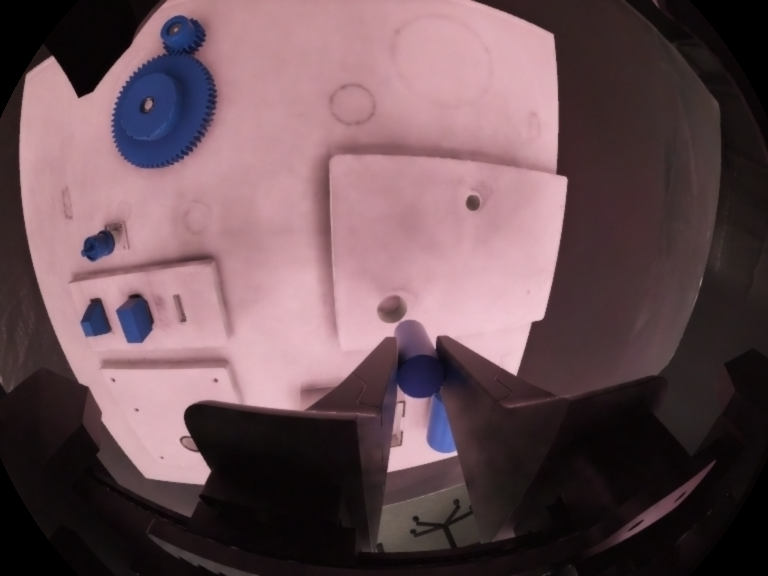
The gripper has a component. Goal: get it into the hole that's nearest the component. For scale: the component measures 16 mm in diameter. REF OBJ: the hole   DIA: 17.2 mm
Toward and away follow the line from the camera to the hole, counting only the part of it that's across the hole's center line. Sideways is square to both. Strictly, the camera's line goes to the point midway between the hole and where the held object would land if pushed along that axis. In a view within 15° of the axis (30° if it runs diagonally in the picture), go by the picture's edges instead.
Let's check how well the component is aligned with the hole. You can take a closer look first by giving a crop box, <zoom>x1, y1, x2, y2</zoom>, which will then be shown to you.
<zoom>330, 270, 490, 430</zoom>
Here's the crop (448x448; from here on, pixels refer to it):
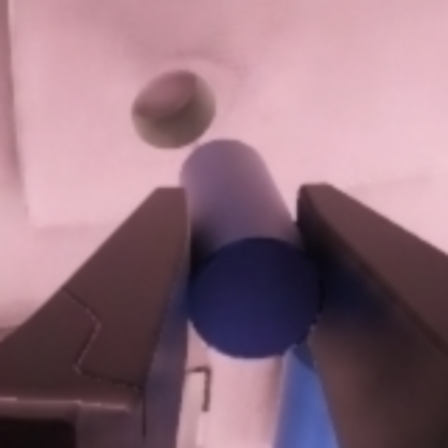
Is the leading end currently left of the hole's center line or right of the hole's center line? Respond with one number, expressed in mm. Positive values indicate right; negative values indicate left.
1.0
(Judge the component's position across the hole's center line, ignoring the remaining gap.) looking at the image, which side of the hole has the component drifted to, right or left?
right
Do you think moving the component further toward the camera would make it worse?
No
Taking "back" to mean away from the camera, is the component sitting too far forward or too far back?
too far back
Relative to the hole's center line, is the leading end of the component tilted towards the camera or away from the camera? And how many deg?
Away, 21 deg
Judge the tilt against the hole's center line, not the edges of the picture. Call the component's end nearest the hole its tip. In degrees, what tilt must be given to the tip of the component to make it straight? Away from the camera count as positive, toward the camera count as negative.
-21°
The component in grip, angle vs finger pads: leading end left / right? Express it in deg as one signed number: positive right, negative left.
0
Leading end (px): [223, 182]
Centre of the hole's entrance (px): [174, 110]
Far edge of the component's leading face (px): [244, 220]
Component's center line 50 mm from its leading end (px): [256, 302]
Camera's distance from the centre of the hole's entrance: 16.0 cm
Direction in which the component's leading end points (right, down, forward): [0.01, -0.12, 0.99]
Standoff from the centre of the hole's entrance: 24.2 mm
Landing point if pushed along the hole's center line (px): [185, 119]
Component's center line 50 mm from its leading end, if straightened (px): [345, 381]
